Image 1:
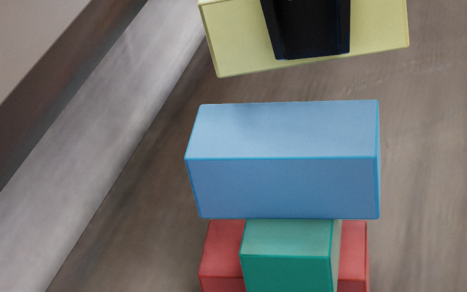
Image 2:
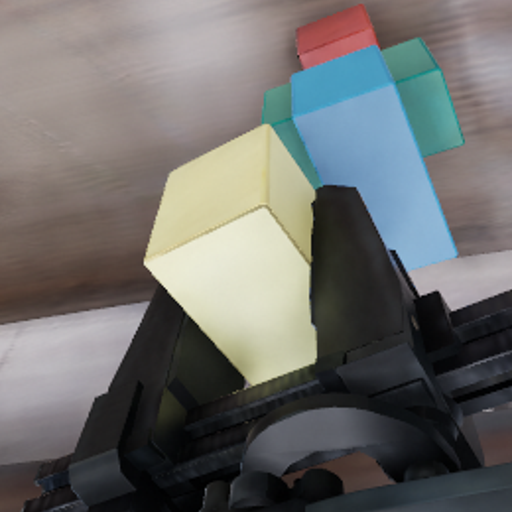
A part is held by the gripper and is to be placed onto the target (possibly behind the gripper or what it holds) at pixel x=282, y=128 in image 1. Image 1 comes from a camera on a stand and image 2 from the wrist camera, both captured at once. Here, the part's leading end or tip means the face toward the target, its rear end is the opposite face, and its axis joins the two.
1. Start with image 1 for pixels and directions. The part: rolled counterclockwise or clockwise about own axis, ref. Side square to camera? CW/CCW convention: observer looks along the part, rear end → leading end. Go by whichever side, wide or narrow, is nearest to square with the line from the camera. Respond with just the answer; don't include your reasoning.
clockwise

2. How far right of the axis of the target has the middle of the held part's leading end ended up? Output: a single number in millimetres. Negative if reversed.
+12.1

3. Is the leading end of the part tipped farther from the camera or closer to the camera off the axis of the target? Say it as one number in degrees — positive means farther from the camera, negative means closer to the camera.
0

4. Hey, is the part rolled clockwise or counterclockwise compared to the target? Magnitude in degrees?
counterclockwise, 8 deg

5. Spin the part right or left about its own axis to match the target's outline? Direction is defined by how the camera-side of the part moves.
left

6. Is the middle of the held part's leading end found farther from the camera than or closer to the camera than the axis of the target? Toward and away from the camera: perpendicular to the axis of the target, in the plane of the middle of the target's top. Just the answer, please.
farther

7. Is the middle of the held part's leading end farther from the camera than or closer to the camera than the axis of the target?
farther

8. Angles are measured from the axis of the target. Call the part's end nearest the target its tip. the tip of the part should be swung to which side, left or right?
left

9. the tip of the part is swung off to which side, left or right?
right
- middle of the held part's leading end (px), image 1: (309, 40)
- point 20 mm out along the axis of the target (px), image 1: (275, 77)
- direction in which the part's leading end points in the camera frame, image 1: [0.20, 0.74, 0.64]
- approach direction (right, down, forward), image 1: [0.15, 0.75, 0.64]
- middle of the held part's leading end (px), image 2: (281, 234)
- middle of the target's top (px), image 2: (379, 190)
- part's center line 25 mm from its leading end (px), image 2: (283, 320)
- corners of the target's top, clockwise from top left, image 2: (289, 116), (395, 79), (461, 258), (365, 285)
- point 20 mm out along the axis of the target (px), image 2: (391, 240)
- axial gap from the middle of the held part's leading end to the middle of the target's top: 16.2 mm
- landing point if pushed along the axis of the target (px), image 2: (282, 195)
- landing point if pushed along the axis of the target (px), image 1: (313, 80)

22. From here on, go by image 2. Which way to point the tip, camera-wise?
Away from the camera.
